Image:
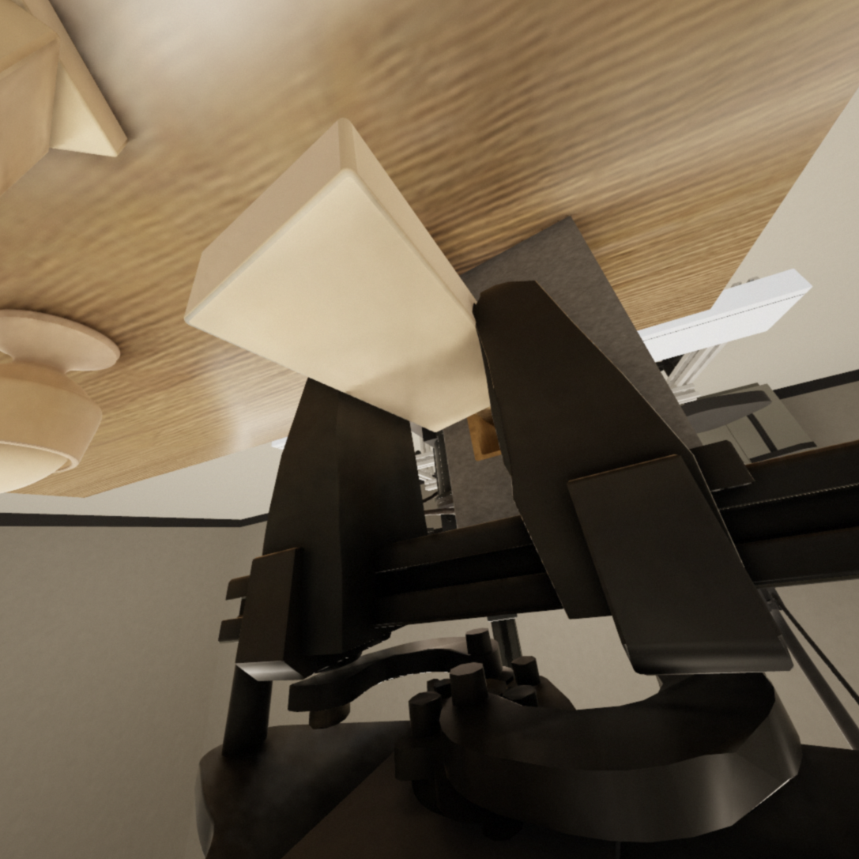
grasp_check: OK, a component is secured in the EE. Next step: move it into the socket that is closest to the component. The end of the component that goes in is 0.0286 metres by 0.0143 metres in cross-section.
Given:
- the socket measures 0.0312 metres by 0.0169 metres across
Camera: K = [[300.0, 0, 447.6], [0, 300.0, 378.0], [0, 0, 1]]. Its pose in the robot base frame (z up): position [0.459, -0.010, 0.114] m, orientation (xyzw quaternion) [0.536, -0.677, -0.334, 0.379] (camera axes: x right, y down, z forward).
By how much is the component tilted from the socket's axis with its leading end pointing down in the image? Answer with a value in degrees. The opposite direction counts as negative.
0

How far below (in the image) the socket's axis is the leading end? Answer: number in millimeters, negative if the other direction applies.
-1.4

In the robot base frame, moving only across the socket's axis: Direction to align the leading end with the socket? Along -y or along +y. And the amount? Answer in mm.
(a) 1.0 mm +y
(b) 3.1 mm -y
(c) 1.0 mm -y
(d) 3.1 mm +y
b

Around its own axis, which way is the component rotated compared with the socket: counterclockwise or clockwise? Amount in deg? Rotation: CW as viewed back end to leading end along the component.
Counterclockwise, 8°

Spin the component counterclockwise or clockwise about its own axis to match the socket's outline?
Clockwise

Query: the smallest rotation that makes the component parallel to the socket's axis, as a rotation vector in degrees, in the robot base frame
[0, 0, 0]

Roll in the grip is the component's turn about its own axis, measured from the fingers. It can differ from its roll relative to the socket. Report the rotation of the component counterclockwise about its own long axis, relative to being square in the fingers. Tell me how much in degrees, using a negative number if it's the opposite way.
7

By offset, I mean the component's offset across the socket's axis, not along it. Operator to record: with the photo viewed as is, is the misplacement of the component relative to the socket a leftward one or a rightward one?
Leftward

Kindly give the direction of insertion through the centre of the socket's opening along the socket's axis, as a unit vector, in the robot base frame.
[-0.93, -0.36, 0.00]

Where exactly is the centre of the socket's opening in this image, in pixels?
(517, 420)

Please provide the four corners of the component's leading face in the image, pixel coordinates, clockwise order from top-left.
(425, 392), (508, 346), (529, 388), (436, 434)

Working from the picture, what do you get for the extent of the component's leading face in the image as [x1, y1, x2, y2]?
[425, 346, 529, 434]

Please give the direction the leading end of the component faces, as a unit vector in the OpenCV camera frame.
[0.48, 0.37, 0.80]

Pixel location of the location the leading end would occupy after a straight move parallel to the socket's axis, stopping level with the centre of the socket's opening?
(506, 418)
